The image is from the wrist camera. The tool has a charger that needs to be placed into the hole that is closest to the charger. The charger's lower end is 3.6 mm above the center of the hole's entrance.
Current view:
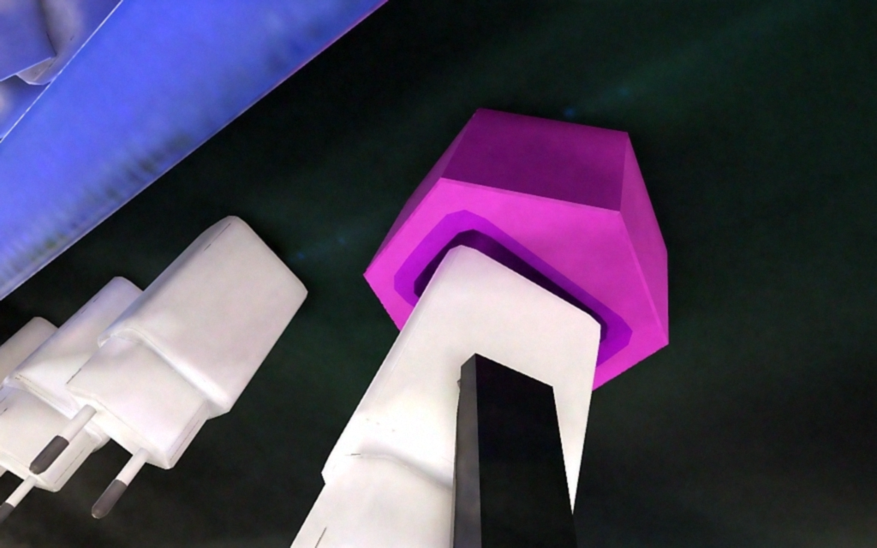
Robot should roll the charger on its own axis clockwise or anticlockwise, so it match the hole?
clockwise
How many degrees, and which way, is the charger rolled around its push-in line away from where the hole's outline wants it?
10° counterclockwise.
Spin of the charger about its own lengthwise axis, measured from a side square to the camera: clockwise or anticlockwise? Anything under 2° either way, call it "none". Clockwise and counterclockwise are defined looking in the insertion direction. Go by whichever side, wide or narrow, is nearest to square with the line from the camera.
Clockwise
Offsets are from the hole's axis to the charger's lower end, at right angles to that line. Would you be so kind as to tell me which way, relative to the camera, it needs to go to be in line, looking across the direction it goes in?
Away from the camera
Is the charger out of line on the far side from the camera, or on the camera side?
On the camera side, 2 mm.
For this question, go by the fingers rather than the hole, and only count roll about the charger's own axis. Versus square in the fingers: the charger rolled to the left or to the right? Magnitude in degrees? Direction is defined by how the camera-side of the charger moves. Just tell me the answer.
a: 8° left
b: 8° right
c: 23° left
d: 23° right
a
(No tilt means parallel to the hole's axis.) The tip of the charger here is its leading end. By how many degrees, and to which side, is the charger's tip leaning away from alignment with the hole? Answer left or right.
3 degrees, right
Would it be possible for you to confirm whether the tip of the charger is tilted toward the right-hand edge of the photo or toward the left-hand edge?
It is tilted toward the right-hand edge.
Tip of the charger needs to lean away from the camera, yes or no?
No
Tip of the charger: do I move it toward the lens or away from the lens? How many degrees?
Toward the lens, 4°
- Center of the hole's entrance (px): (508, 309)
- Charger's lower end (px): (508, 314)
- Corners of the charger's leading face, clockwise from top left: (456, 234), (611, 323), (555, 384), (416, 305)
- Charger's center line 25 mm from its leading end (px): (481, 387)
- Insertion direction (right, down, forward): [0.27, -0.61, 0.74]
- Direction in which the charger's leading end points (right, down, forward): [0.31, -0.55, 0.78]
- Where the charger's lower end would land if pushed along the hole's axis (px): (511, 303)
